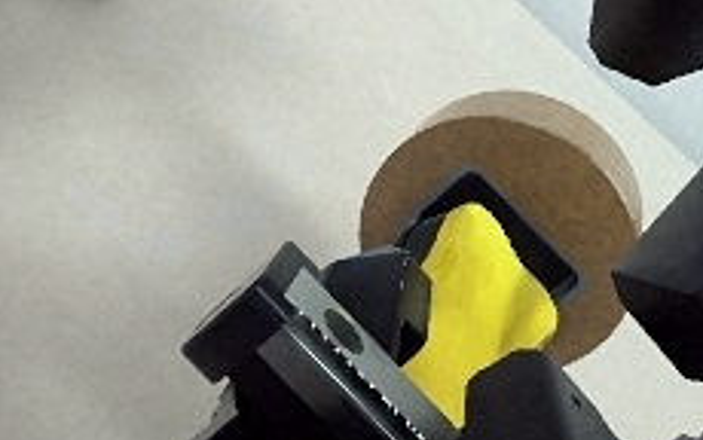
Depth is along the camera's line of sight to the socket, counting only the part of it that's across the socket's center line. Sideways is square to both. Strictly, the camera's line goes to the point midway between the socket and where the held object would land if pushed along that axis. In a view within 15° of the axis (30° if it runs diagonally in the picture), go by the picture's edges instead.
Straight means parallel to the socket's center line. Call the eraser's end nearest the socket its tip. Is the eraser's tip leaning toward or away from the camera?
It's leaning toward the camera.
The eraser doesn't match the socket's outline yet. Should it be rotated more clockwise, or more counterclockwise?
It should be rotated more counterclockwise.
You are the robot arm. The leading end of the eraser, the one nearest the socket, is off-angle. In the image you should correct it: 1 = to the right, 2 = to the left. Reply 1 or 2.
2
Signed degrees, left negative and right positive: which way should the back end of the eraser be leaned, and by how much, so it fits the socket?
+7°
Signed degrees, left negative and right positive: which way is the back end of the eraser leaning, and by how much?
-7°
